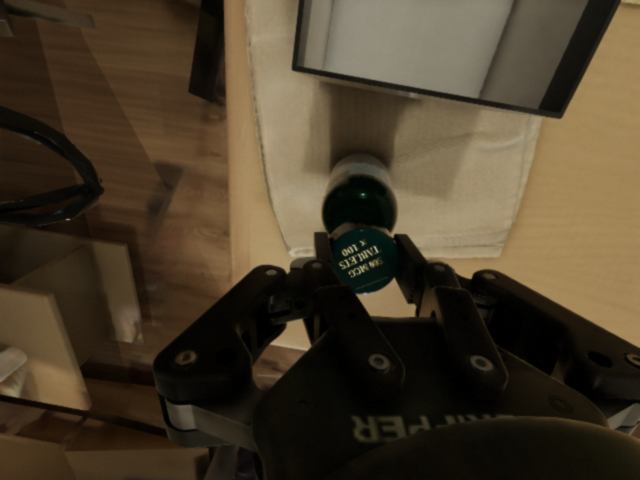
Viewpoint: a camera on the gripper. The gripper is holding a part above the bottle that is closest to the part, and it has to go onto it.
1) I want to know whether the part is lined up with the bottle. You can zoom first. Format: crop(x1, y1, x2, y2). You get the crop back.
crop(300, 170, 450, 320)
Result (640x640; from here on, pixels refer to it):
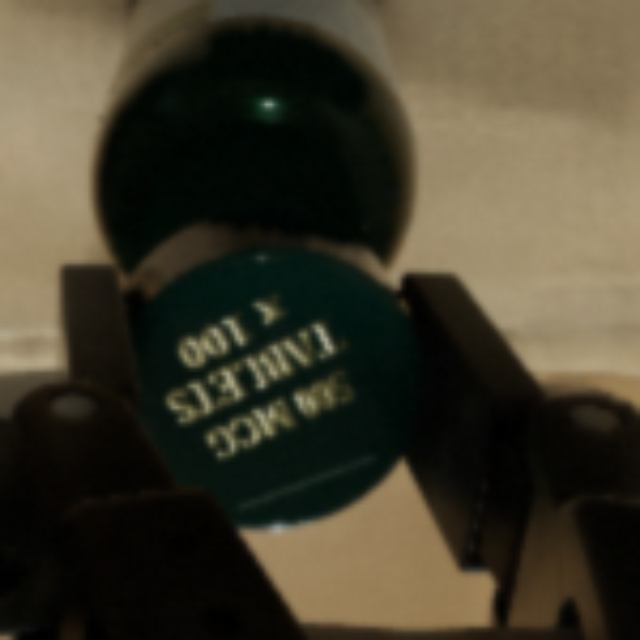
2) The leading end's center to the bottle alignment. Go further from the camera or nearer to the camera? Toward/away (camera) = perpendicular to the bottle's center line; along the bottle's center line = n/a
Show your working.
Leading end at (254, 349), bottle at (251, 254)
Gap along the axis ≈ 7.6 mm
Pushed straight on, it lands at (254, 323)
Its miss has a component of 69.1 px further from the camera
Scale that way ≈ 6.64 px/mm
Offset = 69.1 / 6.64 = 10.4 mm
So: nearer
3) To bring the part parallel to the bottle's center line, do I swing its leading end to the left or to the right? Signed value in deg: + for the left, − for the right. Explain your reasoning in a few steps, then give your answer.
Leading end at (254, 349)
10 mm back along its center line: (264, 384)
If it were straight, that would be at (254, 387)
The difference has a component of 9.7 px to the right
At about 8.04 px/mm, that's 9.7 / 8.04 = 1.2 mm
Its rear end leans asin(1.2 / 10) = 7° that way, so its leading end points to the left
So: -7
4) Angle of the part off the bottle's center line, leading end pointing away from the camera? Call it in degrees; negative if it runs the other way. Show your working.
If it were straight, the part would be seen about 28° from end-on
It's seen about 27° from end-on
Its rear end leans 28 - 27 = 1° nearer to the camera, so its leading end points further from the camera
So: 1
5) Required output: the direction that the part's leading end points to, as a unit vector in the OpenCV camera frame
[0.00, -0.40, 0.91]
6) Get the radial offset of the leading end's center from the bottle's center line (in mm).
10.4
